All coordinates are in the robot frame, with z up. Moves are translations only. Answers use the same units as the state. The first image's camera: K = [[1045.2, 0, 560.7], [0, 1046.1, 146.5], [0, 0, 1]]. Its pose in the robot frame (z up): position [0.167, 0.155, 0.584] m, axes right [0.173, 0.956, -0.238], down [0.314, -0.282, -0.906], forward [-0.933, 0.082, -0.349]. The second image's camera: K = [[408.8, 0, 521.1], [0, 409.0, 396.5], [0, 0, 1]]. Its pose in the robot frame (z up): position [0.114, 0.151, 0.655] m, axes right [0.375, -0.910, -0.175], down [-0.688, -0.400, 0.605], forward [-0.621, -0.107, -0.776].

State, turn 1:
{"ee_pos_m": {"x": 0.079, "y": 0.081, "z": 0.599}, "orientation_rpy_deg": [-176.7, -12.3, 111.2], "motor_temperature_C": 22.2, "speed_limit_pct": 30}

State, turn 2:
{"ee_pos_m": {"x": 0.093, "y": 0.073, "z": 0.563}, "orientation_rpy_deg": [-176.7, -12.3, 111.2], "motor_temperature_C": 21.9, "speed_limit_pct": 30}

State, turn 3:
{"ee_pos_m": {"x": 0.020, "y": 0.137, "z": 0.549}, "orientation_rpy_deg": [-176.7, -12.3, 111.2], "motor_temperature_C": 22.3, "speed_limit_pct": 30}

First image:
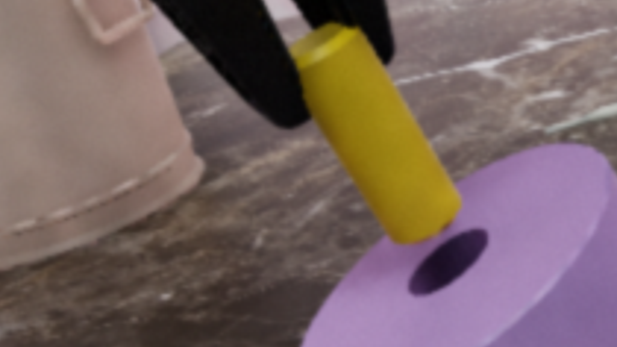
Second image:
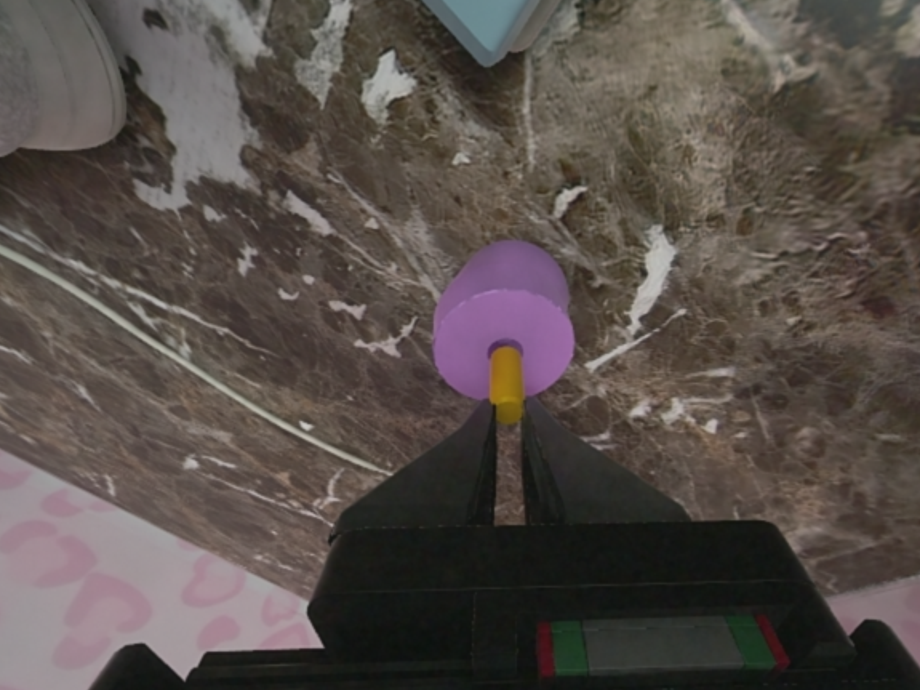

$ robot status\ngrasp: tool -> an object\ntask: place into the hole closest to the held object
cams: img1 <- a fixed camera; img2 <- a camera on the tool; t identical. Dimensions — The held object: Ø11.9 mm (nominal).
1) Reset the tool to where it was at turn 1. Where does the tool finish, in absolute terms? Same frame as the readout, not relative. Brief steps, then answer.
Now at {"x": 0.020, "y": 0.137, "z": 0.549}
Move by {"x": 0.059, "y": -0.056, "z": 0.050}
x: 0.020 + 0.059 = 0.079
y: 0.137 - 0.056 = 0.081
z: 0.549 + 0.050 = 0.599
Answer: {"x": 0.079, "y": 0.081, "z": 0.599}

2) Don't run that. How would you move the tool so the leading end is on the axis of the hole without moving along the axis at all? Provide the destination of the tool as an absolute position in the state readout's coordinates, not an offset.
{"x": 0.016, "y": 0.135, "z": 0.548}

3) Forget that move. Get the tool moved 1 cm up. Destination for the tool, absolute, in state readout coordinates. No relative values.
{"x": 0.020, "y": 0.137, "z": 0.559}
